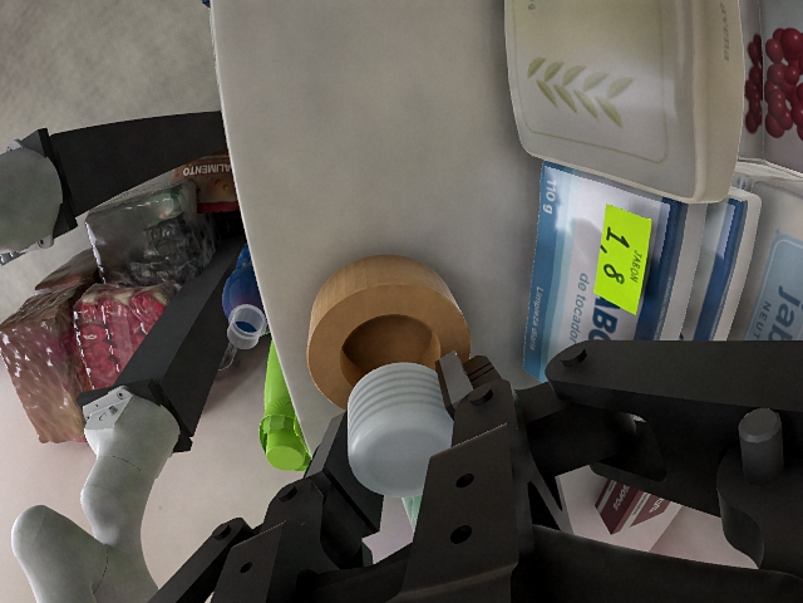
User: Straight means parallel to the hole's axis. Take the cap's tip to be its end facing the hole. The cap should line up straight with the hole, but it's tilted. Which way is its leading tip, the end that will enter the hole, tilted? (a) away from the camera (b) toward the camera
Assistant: a

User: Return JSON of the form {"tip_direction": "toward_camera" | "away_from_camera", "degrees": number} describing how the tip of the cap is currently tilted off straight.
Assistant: {"tip_direction": "away_from_camera", "degrees": 6.6}

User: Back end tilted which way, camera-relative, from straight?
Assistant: Toward the camera.

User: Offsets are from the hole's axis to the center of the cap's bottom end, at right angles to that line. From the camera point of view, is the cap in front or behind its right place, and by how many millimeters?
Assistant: Behind, 7.0 mm
